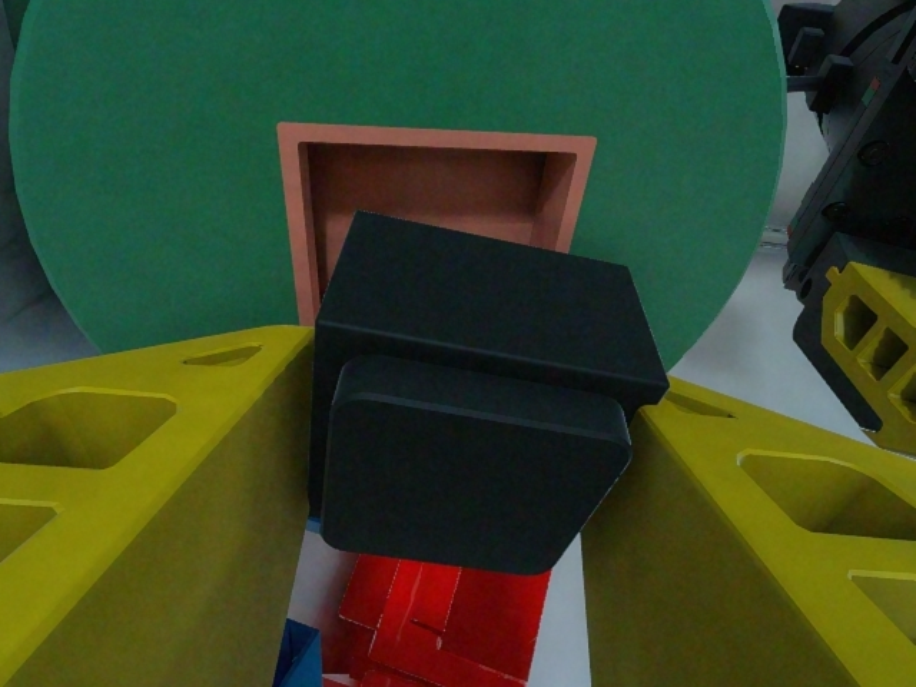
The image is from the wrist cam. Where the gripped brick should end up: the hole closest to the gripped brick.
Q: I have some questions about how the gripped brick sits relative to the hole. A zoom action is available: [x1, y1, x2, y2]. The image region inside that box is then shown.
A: [150, 50, 710, 610]
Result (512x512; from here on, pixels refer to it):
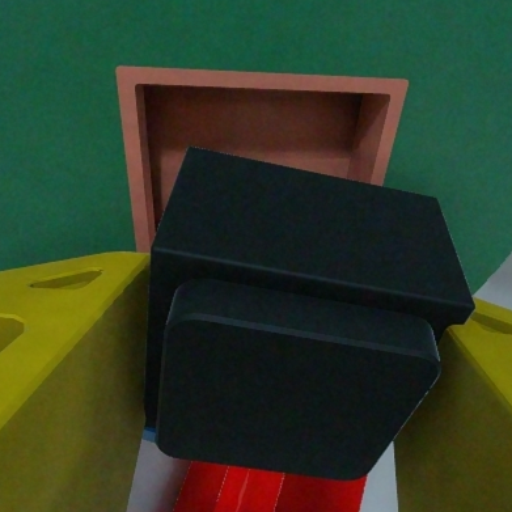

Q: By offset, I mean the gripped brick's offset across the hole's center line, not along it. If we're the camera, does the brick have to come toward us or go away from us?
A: toward us
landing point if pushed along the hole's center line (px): (278,222)
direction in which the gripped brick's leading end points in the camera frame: [0.04, -0.67, 0.75]
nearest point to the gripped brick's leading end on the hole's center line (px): (268,242)

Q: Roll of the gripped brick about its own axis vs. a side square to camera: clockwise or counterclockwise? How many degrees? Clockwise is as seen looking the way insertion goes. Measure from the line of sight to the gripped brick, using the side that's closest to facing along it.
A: 11° clockwise
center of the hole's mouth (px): (260,199)
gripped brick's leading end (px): (288,266)
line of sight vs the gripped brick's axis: 42°
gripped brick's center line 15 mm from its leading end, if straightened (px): (308,346)

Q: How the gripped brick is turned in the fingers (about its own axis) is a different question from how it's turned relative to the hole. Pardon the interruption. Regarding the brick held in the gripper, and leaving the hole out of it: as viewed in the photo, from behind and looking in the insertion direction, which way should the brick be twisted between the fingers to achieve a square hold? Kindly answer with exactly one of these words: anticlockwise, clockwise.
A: anticlockwise

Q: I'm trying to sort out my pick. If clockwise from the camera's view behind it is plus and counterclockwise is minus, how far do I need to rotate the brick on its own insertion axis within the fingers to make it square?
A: -8°

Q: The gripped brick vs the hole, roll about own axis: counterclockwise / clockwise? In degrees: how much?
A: 7° clockwise

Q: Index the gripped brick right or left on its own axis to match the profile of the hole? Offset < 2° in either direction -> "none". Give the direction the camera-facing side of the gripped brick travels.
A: left

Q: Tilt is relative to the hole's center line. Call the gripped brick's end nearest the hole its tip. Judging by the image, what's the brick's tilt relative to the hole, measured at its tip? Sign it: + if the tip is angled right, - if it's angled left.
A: 10°

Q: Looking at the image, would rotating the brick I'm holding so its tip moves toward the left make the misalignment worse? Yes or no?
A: No
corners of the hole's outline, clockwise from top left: (134,83), (391,93), (347,280), (153,285)
